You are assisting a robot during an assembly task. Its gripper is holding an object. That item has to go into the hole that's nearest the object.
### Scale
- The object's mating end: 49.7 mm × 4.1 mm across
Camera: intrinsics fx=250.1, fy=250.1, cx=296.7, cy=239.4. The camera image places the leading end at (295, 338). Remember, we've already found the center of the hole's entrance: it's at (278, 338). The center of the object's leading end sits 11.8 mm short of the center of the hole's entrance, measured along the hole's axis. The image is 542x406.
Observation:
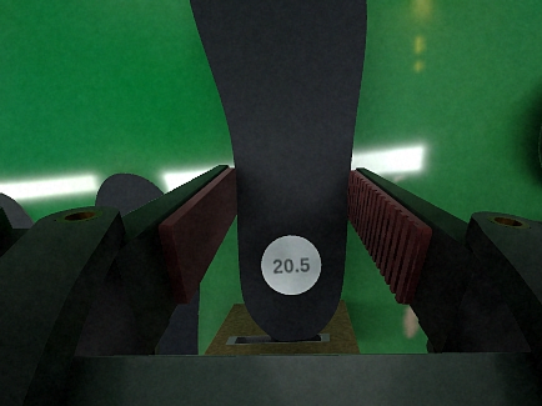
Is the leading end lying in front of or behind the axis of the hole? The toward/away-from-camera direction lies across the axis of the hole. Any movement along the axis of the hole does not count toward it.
In front

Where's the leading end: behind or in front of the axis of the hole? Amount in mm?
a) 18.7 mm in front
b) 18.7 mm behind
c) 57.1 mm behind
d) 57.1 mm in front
a

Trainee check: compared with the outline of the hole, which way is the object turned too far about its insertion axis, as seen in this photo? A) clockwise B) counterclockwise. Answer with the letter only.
B

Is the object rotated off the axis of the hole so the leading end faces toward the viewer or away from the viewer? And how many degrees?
Toward, 5°

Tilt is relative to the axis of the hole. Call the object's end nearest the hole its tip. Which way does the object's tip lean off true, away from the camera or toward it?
Toward

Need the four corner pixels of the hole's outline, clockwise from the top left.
(237, 336), (320, 334), (321, 341), (234, 343)

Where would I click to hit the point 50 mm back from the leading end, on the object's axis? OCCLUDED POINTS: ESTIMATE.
(288, 245)

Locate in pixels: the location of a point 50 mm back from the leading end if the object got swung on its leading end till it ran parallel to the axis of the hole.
(288, 247)

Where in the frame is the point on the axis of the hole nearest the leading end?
(276, 321)

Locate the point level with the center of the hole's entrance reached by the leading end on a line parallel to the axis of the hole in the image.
(297, 357)
